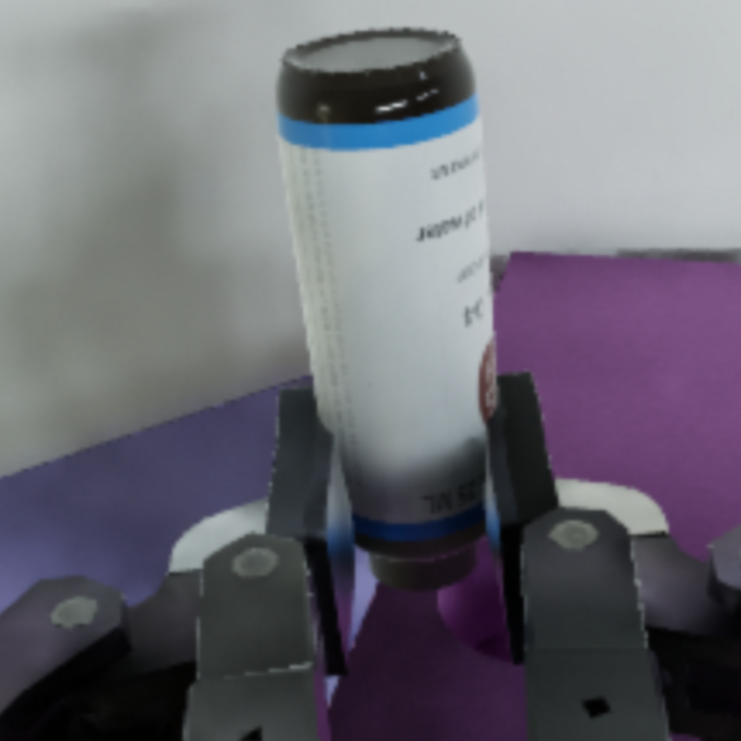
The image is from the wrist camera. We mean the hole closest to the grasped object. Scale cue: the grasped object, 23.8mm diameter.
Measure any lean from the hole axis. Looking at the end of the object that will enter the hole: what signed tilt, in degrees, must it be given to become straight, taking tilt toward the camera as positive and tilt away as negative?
-6°

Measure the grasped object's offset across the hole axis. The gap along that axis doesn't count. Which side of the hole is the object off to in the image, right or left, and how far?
Left, 15.7 mm
